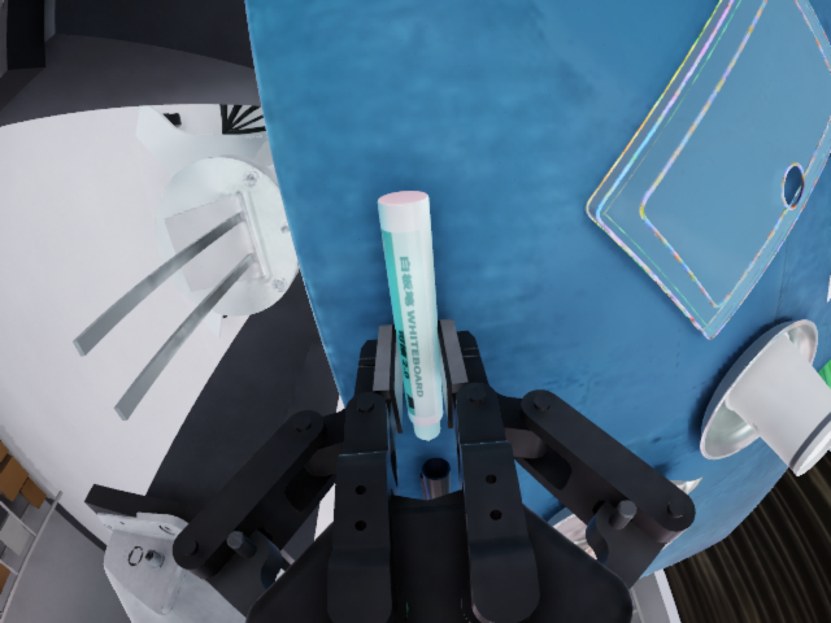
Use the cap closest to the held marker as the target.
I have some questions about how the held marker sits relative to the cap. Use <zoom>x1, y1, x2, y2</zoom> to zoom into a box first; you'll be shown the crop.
<zoom>310, 350, 500, 540</zoom>
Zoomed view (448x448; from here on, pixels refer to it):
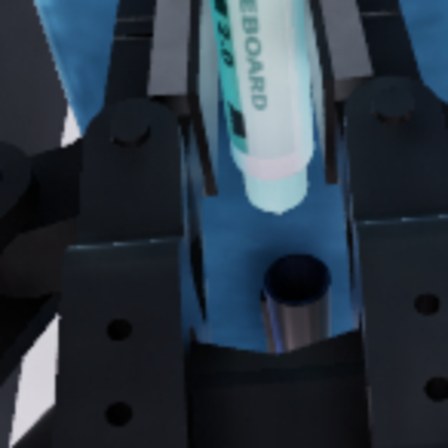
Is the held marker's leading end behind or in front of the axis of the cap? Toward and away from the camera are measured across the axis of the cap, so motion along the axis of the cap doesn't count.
in front
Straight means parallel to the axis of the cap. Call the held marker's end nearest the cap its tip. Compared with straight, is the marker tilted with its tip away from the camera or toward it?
It's tilted with its tip away from the camera.
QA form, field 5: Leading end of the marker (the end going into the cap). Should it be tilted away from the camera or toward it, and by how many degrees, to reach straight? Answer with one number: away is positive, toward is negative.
-3°
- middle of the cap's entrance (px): (297,279)
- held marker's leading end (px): (279,210)
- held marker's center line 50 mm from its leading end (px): (260,36)
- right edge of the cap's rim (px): (325,275)
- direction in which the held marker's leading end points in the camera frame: [0.09, 0.83, 0.54]
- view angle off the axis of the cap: 35°
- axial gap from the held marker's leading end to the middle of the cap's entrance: 33.9 mm
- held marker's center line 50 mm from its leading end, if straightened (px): (258,25)
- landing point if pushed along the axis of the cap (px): (289,298)
